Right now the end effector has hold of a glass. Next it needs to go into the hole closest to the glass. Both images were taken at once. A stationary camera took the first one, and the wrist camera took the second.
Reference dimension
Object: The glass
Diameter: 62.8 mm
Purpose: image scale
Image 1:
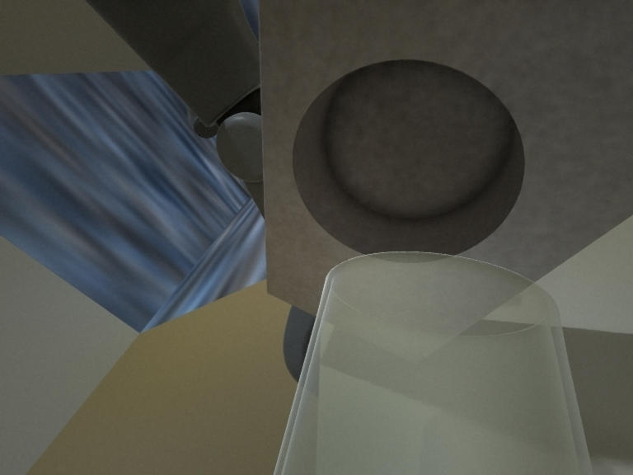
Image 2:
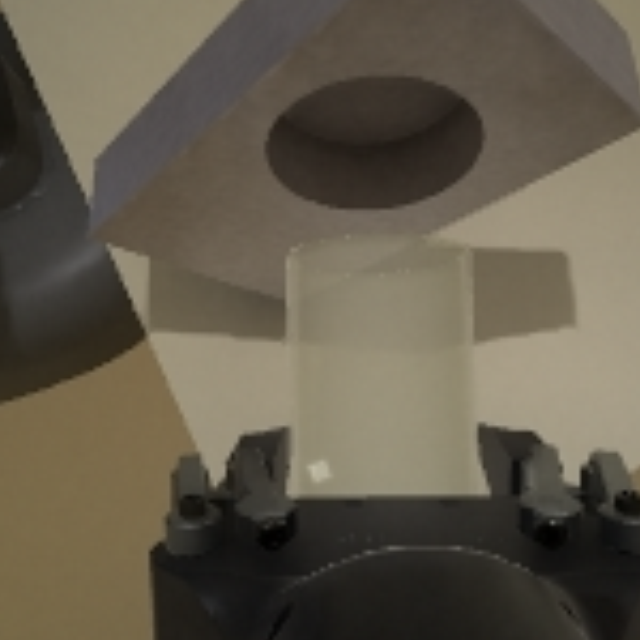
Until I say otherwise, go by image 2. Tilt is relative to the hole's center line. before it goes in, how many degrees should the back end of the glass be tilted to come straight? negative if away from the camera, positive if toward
+15°
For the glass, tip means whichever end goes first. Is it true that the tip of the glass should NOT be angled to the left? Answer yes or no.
no
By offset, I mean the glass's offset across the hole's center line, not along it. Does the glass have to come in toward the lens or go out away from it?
in
